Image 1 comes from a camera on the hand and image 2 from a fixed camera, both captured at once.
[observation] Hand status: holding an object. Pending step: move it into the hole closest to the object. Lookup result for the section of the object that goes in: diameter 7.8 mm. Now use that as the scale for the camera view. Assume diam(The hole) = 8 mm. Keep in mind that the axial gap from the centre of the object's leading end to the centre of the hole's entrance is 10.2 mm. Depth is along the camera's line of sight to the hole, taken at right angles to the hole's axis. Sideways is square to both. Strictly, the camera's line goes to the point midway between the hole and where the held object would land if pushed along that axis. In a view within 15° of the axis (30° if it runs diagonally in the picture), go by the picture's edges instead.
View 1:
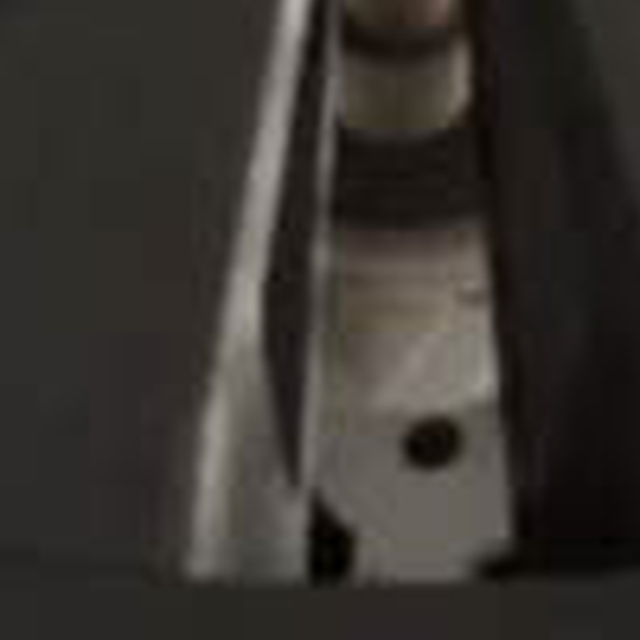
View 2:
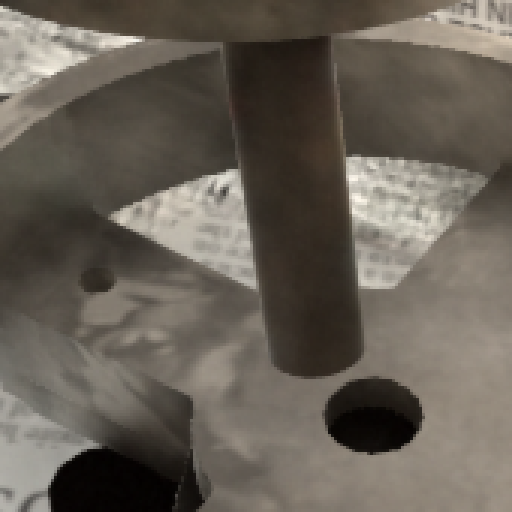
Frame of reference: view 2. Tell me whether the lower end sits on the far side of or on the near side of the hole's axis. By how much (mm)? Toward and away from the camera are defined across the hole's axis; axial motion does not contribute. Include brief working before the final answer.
View 2: lower end at x=317, y=348, hole at x=373, y=415
View 1: lower end at x=394, y=391, hole at x=429, y=439
Let g be the gap along the axis, d the offset away from view 2's camera, and s the offset to the right in view 2
s ≈ -4.8 mm
In view 2 it looks 5.4 mm out along the axis: 0.6 g + 0.8 d + 0.02 s = 5.4
In view 1 it looks -0.3 mm across the axis (right is positive): 0.99 d - 0.12 s = -0.3
Solving: g = 10.3 mm, d = -0.9 mm
So: 0.9 mm to the near side
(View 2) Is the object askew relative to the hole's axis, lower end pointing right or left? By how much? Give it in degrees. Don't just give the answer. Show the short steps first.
Lower end at x=317, y=348
20 mm back along its center line: x=290, y=144
If it were straight, that would be at x=319, y=181
The difference has a component of 31.4 px left
At about 14.04 px/mm, that's 31.4 / 14.04 = 2.2 mm
Its back end leans asin(2.2 / 20) = 6° that way, so its lower end points right
So: 6° right
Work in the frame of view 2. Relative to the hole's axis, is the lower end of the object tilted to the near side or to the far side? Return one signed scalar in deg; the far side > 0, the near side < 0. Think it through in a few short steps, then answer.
Lower end at x=317, y=348
20 mm back along its center line: x=290, y=144
If it were straight, that would be at x=319, y=181
The difference has a component of 40.0 px to the far side
At about 9.47 px/mm, that's 40.0 / 9.47 = 4.2 mm
Its back end leans asin(4.2 / 20) = 12° that way, so its lower end points to the near side
So: -12
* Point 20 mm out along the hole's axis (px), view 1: x=404, y=403
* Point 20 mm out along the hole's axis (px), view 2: x=381, y=266
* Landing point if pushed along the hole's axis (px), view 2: x=316, y=421
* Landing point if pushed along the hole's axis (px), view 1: x=407, y=410
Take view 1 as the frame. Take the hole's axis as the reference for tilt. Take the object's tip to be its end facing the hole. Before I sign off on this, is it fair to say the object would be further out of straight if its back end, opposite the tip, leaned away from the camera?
Yes
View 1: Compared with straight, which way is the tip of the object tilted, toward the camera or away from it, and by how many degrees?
Toward the camera, 5°
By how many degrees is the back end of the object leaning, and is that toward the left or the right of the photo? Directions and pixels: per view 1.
13°, toward the right.
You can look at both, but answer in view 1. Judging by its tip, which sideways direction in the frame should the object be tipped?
Right
